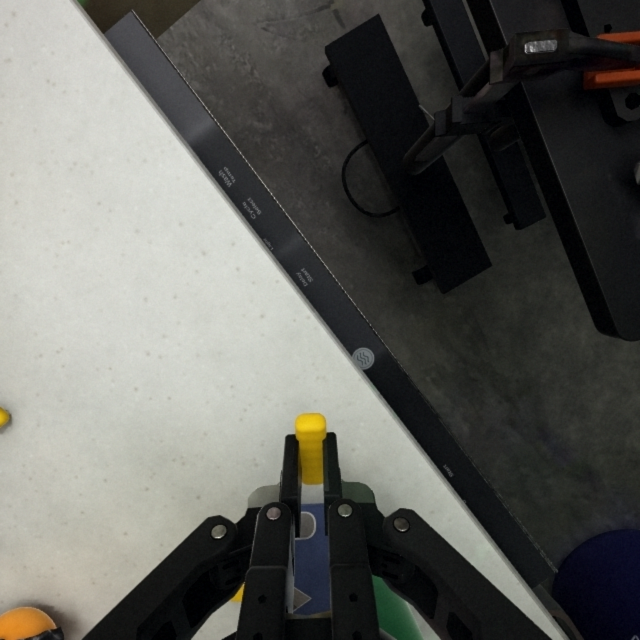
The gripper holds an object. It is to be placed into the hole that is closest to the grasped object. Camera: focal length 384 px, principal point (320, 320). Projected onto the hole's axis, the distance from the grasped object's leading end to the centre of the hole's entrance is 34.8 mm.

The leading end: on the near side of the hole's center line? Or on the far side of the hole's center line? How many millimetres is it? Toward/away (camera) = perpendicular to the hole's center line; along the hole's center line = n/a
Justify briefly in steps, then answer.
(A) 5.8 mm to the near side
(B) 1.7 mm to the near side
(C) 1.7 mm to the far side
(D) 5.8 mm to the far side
Leading end at (313, 478), hole at (298, 525)
Gap along the axis ≈ 34.8 mm
Pushed straight in, it lands at (315, 512)
Its miss has a component of 10.8 px to the far side
Scale that way ≈ 1.86 px/mm
Offset = 10.8 / 1.86 = 5.8 mm
=> D

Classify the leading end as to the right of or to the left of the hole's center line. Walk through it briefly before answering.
Leading end at (313, 478), hole at (298, 525)
Gap along the axis ≈ 34.8 mm
Pushed straight in, it lands at (315, 512)
Its miss has a component of 17.7 px right
Scale that way ≈ 1.83 px/mm
Offset = 17.7 / 1.83 = 9.7 mm
=> right

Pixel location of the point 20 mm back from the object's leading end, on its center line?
(312, 454)

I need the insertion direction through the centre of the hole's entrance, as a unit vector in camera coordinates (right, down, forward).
[0.01, 0.79, 0.61]

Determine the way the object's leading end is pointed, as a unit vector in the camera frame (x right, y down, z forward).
[0.02, 0.81, 0.58]
